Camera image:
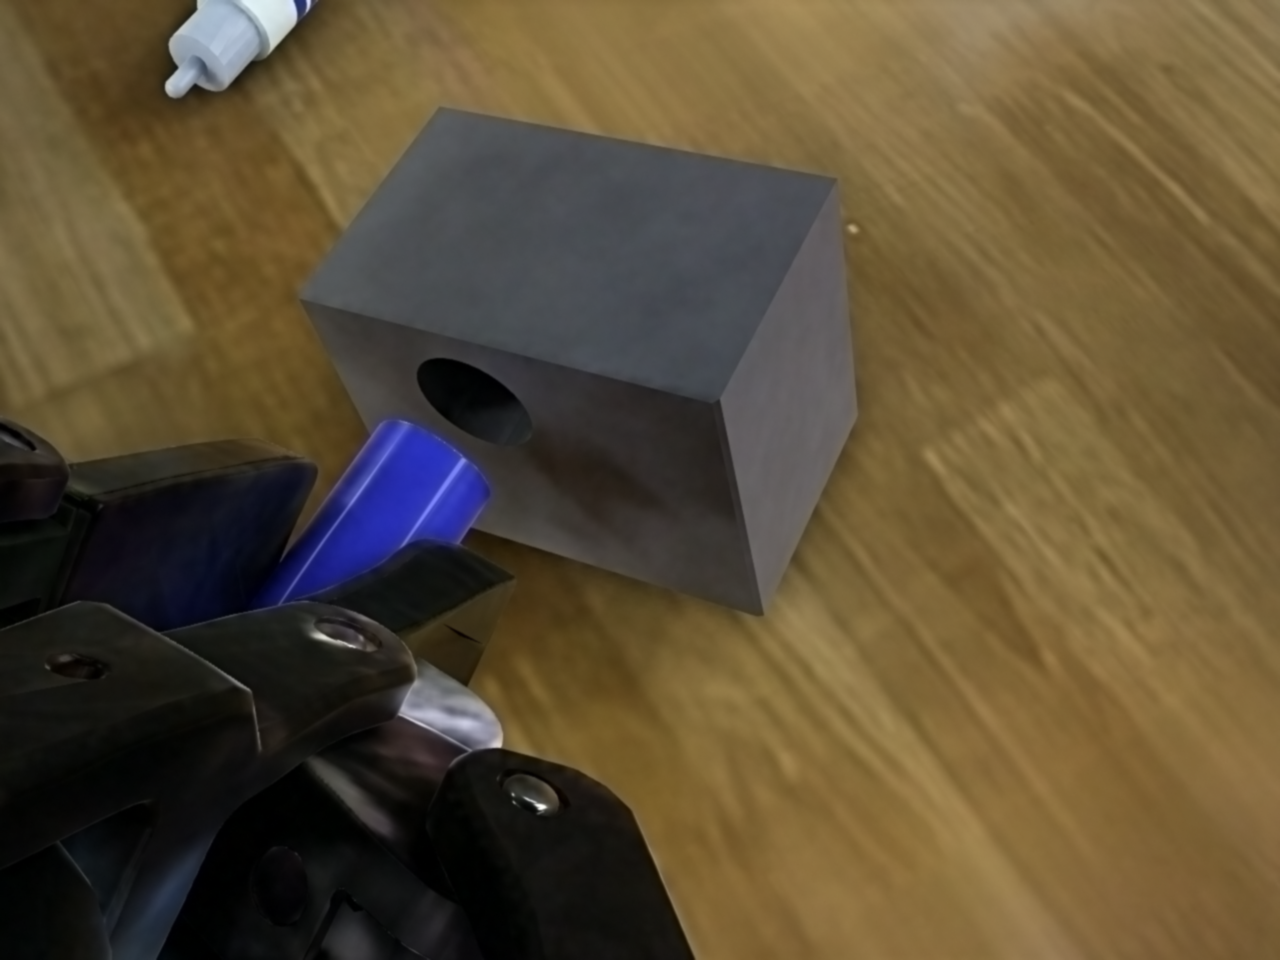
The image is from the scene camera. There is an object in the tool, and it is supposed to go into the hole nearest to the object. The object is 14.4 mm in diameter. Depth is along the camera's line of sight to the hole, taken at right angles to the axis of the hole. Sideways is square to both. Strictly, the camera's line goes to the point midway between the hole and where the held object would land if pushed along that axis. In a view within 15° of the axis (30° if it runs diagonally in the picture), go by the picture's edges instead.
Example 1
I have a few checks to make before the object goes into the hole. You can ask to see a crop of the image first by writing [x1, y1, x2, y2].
[270, 270, 610, 610]
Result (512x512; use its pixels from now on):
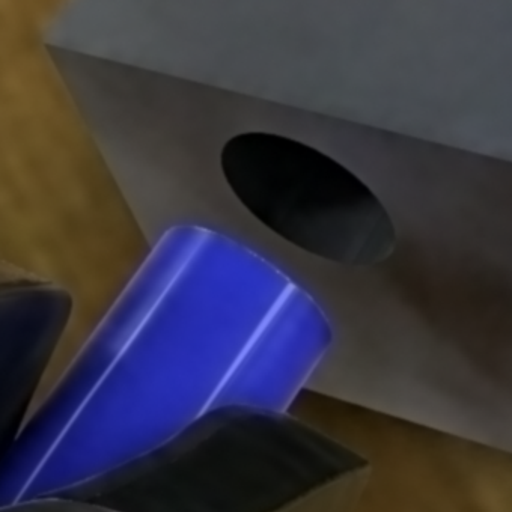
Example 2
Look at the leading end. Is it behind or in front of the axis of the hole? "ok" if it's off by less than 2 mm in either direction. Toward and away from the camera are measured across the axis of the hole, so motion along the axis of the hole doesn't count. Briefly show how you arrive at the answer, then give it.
Leading end at (249, 286), hole at (307, 200)
Gap along the axis ≈ 10.5 mm
Pushed straight in, it lands at (317, 181)
Its miss has a component of 21.4 px toward the viewer
Scale that way ≈ 6.19 px/mm
Offset = 21.4 / 6.19 = 3.5 mm
Final answer: In front
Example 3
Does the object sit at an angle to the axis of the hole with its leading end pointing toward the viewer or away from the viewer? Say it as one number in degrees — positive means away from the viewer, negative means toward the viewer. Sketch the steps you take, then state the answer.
If it were straight, the object would be seen about 65° from end-on
It's seen about 71° from end-on
Its back end leans 71 - 65 = 6° away from the viewer, so its leading end points toward the viewer
Final answer: -6
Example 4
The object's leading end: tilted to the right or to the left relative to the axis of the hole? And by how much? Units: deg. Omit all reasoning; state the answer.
Right, 2°
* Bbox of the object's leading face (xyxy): [166, 223, 333, 346]
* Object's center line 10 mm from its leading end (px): (173, 395)
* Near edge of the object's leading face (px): (267, 258)
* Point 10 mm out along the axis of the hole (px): (243, 299)
